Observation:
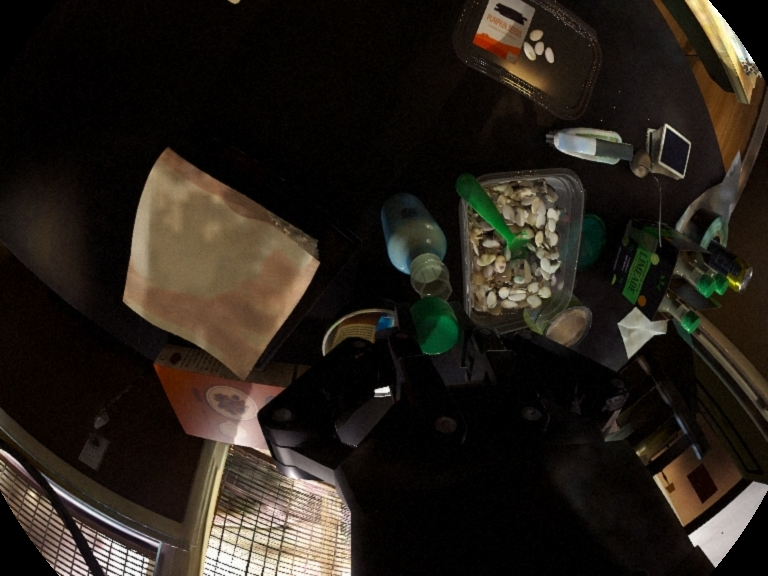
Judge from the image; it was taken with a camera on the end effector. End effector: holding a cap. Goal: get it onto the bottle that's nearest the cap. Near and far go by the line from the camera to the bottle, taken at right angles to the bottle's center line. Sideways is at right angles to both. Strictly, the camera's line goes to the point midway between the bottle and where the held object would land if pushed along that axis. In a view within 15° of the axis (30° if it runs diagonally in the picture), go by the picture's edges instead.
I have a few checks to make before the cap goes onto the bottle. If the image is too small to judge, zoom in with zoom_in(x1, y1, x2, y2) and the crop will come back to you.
zoom_in(370, 250, 480, 360)
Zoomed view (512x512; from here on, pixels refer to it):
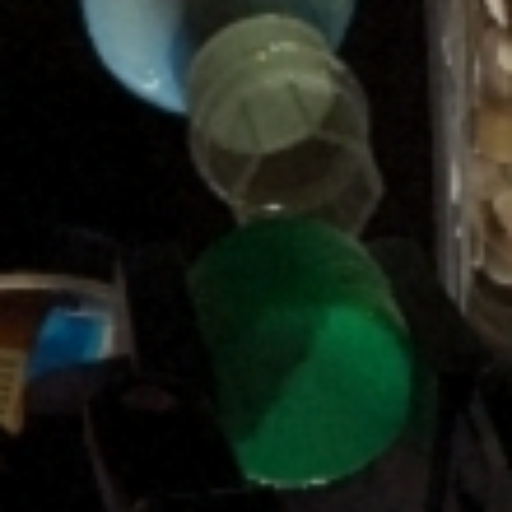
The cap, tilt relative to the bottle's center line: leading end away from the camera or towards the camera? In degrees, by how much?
Away, 7°
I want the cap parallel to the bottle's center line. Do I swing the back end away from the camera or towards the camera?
Away
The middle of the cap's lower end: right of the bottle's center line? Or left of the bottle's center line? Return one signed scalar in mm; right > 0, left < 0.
-8.2
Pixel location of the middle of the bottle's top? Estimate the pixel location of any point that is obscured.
[307, 196]
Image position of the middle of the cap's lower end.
[278, 311]
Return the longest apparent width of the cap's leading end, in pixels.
212 px
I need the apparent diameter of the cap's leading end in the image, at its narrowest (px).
179 px
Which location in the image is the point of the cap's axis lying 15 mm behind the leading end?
[302, 380]
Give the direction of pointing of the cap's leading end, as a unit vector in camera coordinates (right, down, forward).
[-0.04, -0.41, 0.91]
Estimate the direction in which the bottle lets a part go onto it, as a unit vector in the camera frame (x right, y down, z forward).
[-0.07, -0.52, 0.85]
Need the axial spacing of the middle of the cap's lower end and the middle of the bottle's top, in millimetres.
21.4 mm
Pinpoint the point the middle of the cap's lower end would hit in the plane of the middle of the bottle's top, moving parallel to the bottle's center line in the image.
[246, 213]
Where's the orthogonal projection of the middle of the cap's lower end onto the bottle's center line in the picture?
[346, 292]
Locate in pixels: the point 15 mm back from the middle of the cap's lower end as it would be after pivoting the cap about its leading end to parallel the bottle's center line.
[305, 392]
